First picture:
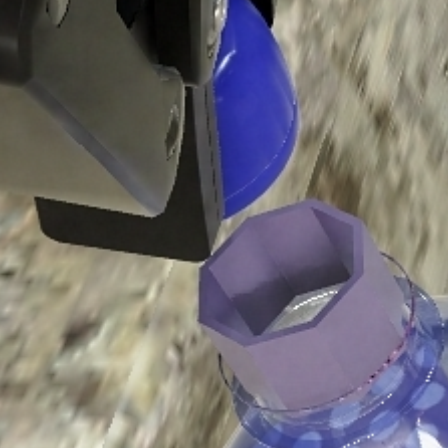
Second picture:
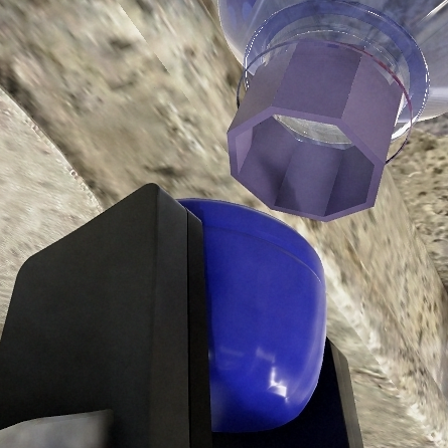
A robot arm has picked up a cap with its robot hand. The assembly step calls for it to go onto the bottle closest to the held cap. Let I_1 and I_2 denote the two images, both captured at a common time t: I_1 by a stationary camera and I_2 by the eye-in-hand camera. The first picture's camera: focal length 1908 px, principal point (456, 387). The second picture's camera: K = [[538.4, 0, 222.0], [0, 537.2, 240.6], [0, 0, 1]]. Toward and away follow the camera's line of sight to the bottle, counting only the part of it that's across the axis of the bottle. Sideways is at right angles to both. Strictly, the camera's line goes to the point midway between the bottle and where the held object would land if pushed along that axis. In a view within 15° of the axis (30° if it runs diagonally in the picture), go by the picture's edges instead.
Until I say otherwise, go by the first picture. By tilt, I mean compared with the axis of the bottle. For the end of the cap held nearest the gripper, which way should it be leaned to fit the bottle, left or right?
left
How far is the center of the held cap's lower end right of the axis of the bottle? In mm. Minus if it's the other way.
-1
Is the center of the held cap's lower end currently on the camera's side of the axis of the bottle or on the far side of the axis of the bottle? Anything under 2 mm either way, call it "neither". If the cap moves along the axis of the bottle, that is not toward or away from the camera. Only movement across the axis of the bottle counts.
Far side
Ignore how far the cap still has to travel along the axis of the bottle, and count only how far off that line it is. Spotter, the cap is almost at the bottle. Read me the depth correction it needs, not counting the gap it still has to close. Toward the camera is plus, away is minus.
+7 mm
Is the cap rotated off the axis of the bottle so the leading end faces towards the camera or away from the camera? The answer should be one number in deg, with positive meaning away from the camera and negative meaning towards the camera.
11
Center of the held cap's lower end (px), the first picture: (188, 143)
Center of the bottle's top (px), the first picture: (280, 270)
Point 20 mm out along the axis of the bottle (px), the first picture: (219, 173)
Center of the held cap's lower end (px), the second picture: (213, 261)
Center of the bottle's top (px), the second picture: (301, 170)
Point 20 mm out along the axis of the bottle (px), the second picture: (264, 272)
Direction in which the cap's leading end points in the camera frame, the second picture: [0.14, -0.83, 0.54]
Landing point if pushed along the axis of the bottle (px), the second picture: (258, 154)
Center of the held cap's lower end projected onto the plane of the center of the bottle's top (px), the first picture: (253, 246)
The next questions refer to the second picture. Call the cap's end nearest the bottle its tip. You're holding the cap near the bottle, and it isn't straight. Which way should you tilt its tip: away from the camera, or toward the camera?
toward
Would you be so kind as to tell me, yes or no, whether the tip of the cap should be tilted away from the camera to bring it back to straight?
No
